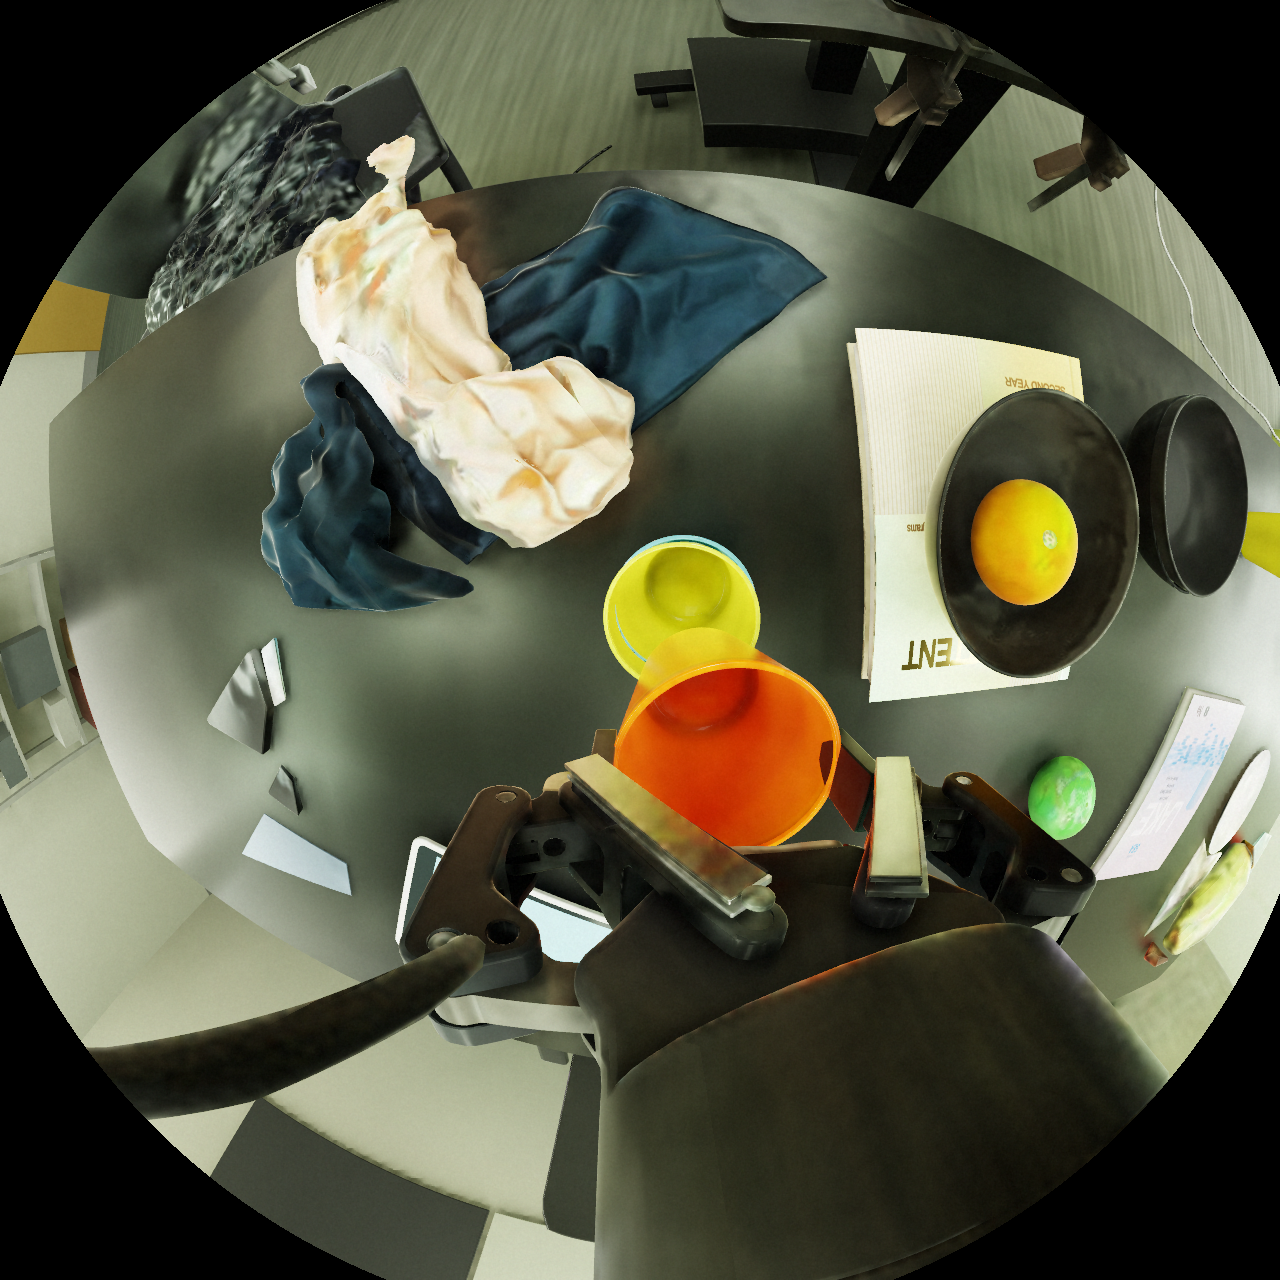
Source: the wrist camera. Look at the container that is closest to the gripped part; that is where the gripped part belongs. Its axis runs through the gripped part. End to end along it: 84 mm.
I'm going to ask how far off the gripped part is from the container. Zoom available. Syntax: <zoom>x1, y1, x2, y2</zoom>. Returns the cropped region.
<zoom>460, 460, 860, 860</zoom>
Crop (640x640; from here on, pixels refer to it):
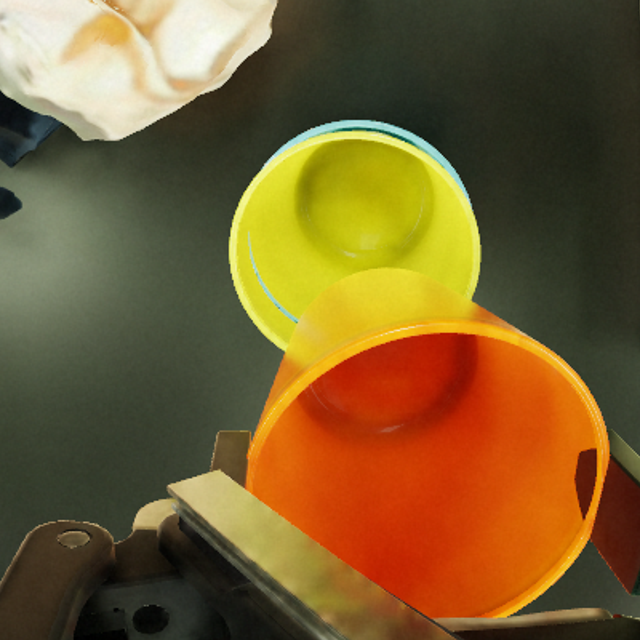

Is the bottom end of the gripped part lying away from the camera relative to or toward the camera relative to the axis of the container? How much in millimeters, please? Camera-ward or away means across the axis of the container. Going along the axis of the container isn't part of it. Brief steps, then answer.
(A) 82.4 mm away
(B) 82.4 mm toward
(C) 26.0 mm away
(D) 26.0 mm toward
Leading end at [382, 355], container at [353, 258]
Gap along the axis ≈ 11.2 mm
Pushed straight in, it lands at [383, 340]
Its miss has a component of 78.5 px away from the camera
Scale that way ≈ 3.02 px/mm
Offset = 78.5 / 3.02 = 26.0 mm
Answer: C

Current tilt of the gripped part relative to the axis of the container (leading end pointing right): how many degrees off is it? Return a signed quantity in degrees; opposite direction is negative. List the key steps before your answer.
Leading end at [382, 355]
50 mm back along its center line: [407, 429]
If it were straight, that would be at [377, 439]
The difference has a component of 28.3 px right
At about 4.1 px/mm, that's 28.3 / 4.1 = 6.9 mm
Its rear end leans asin(6.9 / 50) = 8° that way, so its leading end points left
Answer: -8

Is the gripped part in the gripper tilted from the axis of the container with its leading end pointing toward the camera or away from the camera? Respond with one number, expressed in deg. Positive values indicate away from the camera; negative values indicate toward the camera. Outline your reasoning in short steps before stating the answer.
Leading end at [382, 355]
50 mm back along its center line: [407, 429]
If it were straight, that would be at [377, 439]
The difference has a component of 12.3 px toward the camera
At about 3.55 px/mm, that's 12.3 / 3.55 = 3.5 mm
Its rear end leans asin(3.5 / 50) = 4° that way, so its leading end points away from the camera
Answer: 4

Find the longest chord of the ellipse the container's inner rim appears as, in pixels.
238 px

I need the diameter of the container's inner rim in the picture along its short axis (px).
227 px

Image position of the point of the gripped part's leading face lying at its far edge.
[374, 431]

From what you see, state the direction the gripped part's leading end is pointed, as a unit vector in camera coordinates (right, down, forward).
[-0.01, -0.28, 0.96]

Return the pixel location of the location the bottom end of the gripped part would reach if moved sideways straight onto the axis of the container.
[351, 270]

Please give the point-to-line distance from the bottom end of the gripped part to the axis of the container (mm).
28.4 mm

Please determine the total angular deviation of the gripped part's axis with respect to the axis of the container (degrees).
9°
